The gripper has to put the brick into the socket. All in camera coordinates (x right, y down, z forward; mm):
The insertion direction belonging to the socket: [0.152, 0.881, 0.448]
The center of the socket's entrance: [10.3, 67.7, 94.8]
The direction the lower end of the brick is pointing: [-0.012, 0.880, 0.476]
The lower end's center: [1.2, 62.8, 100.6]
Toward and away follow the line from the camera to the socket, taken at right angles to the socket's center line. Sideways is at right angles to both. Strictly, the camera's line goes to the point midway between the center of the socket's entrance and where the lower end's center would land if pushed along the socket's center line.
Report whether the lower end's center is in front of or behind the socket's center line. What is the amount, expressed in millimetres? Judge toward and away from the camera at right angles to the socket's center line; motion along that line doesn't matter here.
8.7 mm behind
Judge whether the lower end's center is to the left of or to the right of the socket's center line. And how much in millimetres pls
7.4 mm left
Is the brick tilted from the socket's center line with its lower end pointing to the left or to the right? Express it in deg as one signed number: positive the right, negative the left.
-9.1
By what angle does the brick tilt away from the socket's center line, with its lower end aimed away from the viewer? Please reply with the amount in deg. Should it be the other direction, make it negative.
3.1
